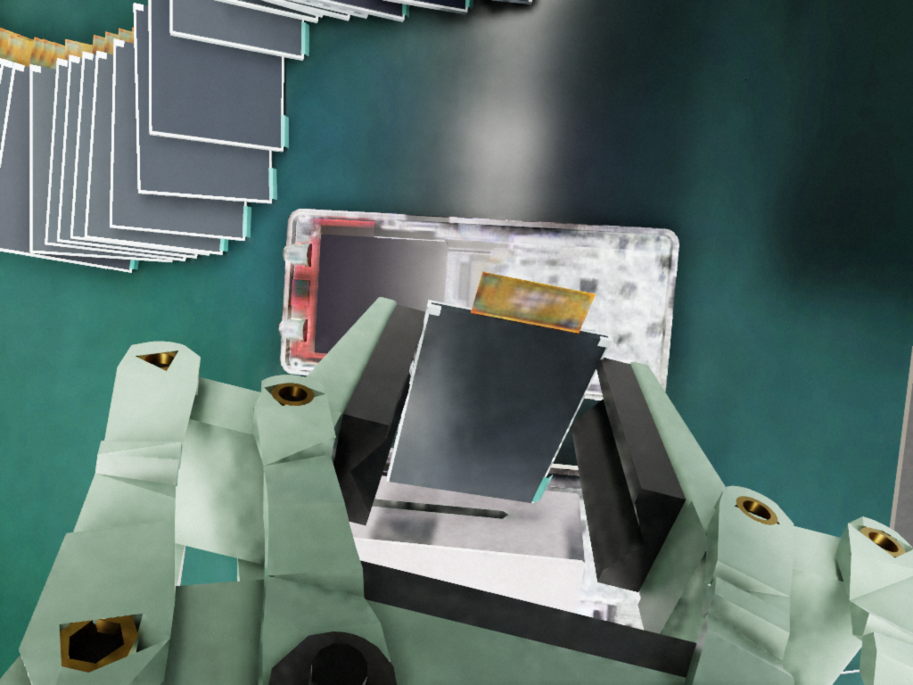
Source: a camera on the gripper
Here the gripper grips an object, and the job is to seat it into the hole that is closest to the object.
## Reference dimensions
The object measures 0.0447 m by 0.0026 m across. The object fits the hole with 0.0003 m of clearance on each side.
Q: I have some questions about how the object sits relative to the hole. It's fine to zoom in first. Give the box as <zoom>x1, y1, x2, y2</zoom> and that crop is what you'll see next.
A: <zoom>170, 160, 670, 660</zoom>
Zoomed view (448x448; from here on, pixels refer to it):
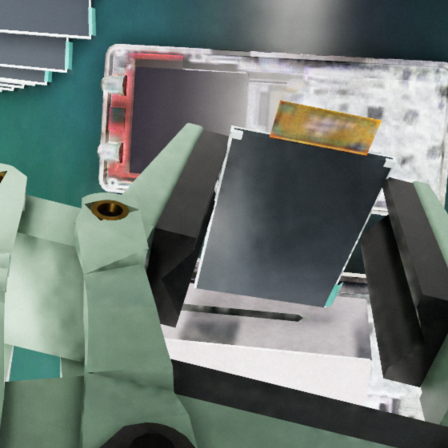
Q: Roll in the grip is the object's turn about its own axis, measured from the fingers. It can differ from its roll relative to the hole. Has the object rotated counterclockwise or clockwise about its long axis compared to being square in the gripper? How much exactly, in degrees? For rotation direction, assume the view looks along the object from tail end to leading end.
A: Counterclockwise, 7 deg
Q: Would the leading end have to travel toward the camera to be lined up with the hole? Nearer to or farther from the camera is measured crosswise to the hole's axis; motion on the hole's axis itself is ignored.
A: No
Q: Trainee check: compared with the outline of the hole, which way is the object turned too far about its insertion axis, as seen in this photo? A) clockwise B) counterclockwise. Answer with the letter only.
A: B
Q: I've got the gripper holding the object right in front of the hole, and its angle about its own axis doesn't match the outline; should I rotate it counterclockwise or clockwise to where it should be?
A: Rotate it 7° clockwise.
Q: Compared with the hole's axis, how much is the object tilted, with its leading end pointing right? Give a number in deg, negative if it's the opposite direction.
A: -11
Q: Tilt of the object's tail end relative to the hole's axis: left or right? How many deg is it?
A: Right, 11 deg
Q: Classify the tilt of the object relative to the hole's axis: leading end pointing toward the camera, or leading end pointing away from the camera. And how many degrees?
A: Away, 9 deg
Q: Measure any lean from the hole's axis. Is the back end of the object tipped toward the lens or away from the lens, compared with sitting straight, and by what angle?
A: Toward the lens, 9°
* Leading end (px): (263, 297)
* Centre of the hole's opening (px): (235, 312)
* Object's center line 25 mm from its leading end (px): (282, 243)
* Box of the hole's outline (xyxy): [168, 303, 303, 321]
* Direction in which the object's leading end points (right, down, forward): [-0.21, 0.78, 0.60]
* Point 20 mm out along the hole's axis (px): (234, 264)
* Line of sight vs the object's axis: 40 deg
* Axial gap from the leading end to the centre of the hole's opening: 10.6 mm
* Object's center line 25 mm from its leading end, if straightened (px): (265, 232)
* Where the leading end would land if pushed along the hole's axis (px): (263, 322)
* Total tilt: 14 deg
